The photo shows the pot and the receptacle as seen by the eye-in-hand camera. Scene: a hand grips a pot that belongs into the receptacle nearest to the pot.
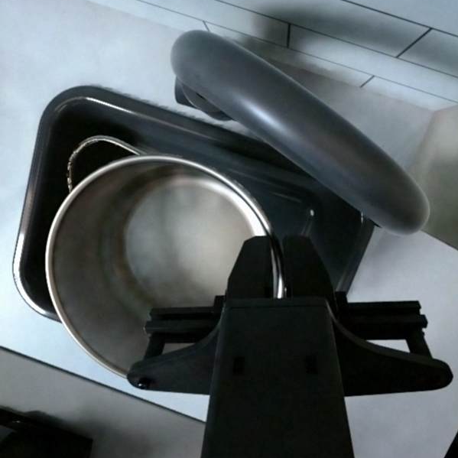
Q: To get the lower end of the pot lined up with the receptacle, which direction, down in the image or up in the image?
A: Down
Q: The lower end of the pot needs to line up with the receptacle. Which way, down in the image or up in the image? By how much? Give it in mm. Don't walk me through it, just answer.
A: Down, 8.3 mm
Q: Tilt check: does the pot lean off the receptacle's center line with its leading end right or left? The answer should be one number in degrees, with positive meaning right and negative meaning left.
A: 0
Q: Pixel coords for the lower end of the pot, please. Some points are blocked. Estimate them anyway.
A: x=189, y=250
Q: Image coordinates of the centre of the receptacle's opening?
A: x=180, y=251
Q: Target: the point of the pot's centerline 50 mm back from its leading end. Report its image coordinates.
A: x=162, y=278
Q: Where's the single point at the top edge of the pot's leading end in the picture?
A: x=186, y=174
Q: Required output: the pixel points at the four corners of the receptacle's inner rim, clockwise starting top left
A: x=56, y=87, x=377, y=195, x=293, y=399, x=14, y=298
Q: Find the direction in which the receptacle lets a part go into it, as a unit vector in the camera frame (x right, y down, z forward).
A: [0.10, -0.18, 0.98]
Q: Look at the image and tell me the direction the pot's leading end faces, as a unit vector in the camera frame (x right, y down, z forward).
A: [0.11, -0.19, 0.97]
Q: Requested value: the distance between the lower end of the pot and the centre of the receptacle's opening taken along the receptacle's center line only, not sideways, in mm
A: 26.5 mm
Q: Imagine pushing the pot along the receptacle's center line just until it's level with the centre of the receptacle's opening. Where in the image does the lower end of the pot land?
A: x=199, y=240
